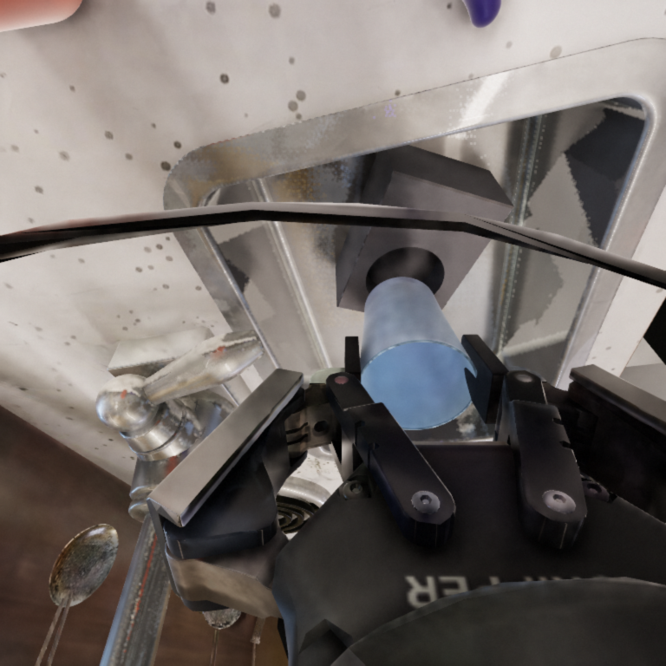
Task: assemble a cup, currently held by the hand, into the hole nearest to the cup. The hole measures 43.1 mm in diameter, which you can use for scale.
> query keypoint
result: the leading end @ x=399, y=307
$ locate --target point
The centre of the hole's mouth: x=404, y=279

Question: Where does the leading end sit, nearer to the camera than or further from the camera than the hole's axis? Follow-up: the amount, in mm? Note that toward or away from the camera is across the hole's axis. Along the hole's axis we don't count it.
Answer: Further, 9.3 mm

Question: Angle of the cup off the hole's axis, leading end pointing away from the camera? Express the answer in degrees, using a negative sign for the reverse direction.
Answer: 14

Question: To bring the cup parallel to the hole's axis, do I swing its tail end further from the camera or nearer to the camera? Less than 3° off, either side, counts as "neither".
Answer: Further

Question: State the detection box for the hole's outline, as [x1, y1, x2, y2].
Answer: [365, 247, 444, 307]

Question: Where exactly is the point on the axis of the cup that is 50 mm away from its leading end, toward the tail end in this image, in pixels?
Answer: x=411, y=364

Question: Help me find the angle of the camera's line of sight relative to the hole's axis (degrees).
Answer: 41°

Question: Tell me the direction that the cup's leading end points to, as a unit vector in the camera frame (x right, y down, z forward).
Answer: [0.04, -0.55, 0.83]

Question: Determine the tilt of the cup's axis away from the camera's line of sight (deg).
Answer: 31°

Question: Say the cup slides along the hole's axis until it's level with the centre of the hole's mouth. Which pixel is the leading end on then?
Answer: x=397, y=294

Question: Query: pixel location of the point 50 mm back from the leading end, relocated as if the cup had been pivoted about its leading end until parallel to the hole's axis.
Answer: x=414, y=382
